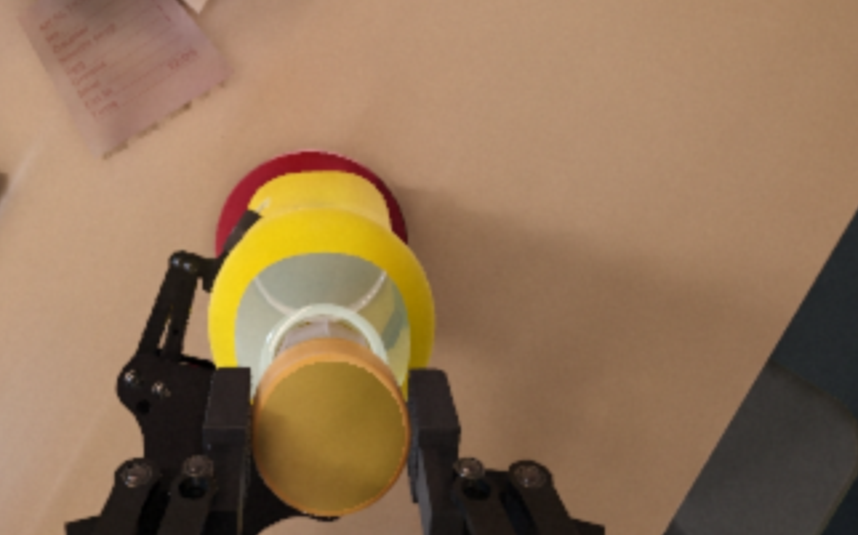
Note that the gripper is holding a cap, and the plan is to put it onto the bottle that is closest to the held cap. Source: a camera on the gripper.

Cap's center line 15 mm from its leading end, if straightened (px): (329,442)
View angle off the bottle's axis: 17°
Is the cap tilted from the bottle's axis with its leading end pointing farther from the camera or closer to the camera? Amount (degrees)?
Farther, 6°
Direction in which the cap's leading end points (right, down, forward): [-0.03, 0.08, 1.00]
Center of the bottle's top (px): (324,385)
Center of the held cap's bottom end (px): (328,414)
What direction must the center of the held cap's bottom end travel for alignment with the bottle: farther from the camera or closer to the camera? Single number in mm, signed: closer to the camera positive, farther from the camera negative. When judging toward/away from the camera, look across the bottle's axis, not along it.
-2.7
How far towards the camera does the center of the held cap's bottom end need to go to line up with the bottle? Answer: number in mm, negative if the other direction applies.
-2.7
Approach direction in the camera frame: [-0.01, -0.02, 1.00]
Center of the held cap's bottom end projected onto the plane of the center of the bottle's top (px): (325,374)
